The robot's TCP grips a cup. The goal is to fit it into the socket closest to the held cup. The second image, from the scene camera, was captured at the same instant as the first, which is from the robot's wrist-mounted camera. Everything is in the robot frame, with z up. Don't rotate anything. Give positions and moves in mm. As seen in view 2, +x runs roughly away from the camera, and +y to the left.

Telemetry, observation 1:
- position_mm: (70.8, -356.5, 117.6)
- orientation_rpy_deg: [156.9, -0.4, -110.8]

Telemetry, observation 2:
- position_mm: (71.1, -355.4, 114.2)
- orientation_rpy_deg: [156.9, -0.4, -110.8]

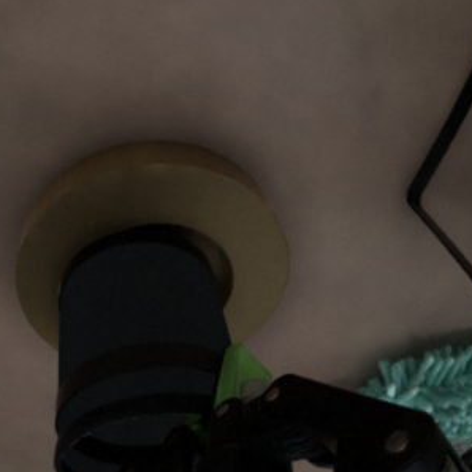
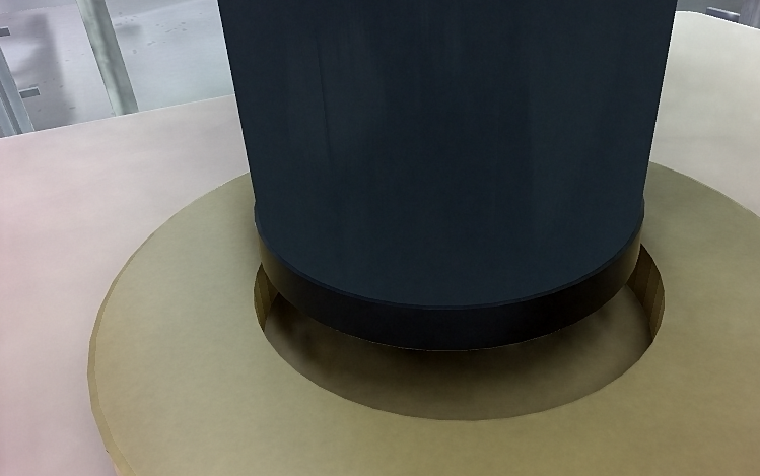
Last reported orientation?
[156.9, -0.4, -110.8]

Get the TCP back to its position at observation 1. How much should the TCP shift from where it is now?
(-0.3, -1.1, 3.4)
